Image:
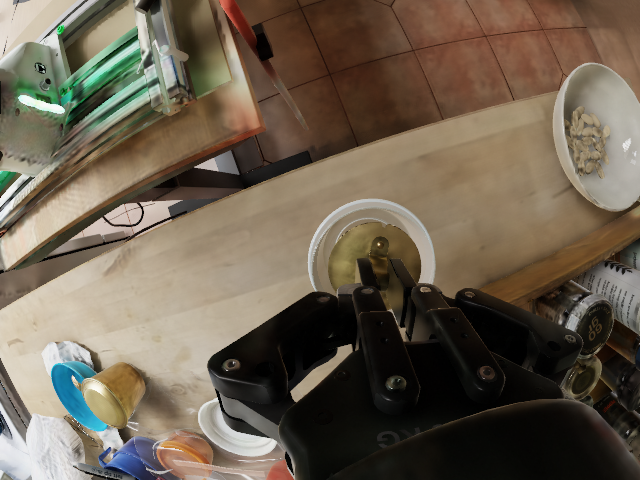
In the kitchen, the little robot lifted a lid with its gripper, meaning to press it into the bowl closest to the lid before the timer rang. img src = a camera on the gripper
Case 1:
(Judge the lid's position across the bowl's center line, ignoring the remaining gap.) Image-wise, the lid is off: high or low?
High

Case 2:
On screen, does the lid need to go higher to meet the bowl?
No
